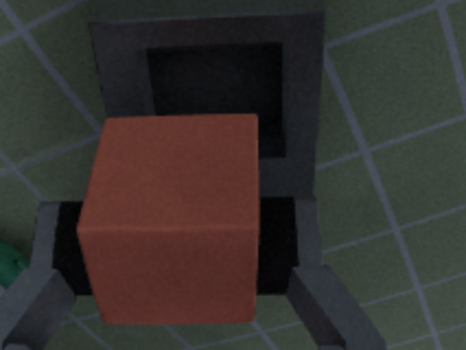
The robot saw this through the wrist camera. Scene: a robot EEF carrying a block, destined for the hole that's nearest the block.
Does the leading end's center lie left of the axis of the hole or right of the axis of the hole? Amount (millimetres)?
Left, 7.4 mm
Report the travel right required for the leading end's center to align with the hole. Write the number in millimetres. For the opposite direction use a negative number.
7.4
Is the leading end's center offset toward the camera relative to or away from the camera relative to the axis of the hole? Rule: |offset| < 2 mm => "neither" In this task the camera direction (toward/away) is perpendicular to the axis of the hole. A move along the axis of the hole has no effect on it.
Away
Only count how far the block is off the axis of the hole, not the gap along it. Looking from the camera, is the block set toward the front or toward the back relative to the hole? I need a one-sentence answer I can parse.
It is set toward the back.
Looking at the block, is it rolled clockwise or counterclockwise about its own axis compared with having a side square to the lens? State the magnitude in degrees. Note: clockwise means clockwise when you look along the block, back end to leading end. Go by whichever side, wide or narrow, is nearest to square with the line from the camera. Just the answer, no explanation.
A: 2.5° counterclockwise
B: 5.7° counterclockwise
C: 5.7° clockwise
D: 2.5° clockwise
B
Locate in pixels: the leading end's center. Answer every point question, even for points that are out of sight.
[184, 169]
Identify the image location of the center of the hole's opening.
[216, 106]
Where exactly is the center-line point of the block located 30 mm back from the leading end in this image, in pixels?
[177, 270]
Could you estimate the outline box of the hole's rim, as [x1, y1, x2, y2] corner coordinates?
[135, 41, 289, 163]
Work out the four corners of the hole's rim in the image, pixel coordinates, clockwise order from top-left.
[135, 48], [289, 41], [286, 158], [153, 163]
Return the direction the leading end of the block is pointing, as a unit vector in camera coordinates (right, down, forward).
[0.04, -0.69, 0.72]
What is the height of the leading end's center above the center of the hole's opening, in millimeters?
17.1 mm
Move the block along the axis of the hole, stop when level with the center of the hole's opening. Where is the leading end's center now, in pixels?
[186, 124]
